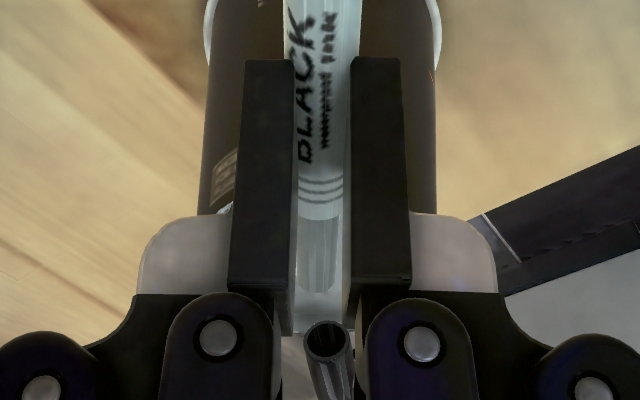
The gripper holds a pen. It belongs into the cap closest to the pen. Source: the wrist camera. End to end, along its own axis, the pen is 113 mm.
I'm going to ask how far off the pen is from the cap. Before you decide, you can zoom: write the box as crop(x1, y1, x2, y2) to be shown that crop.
crop(190, 90, 500, 400)
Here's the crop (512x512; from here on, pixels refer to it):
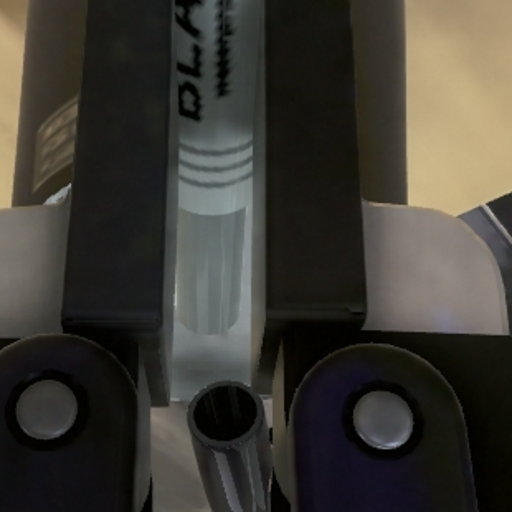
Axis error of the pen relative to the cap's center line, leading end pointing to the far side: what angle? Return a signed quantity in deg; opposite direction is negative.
5
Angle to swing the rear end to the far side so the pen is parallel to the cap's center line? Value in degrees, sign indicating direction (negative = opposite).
5
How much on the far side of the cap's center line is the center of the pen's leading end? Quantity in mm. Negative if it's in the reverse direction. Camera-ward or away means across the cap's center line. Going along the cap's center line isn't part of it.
-3.1
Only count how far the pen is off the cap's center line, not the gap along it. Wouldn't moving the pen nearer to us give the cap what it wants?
No
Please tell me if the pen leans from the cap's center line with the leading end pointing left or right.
left
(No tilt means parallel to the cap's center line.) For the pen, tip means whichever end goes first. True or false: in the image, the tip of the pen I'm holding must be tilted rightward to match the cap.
True
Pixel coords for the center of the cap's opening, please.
(225, 412)
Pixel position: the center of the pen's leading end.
(208, 307)
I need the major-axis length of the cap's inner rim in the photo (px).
64 px
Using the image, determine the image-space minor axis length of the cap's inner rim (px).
55 px
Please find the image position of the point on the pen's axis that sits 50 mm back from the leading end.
(214, 18)
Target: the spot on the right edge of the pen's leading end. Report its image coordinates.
(240, 303)
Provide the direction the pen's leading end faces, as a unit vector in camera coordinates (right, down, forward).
[-0.02, 0.68, 0.74]
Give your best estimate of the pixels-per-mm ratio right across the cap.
6.2
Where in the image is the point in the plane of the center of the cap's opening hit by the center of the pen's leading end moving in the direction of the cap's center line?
(233, 427)
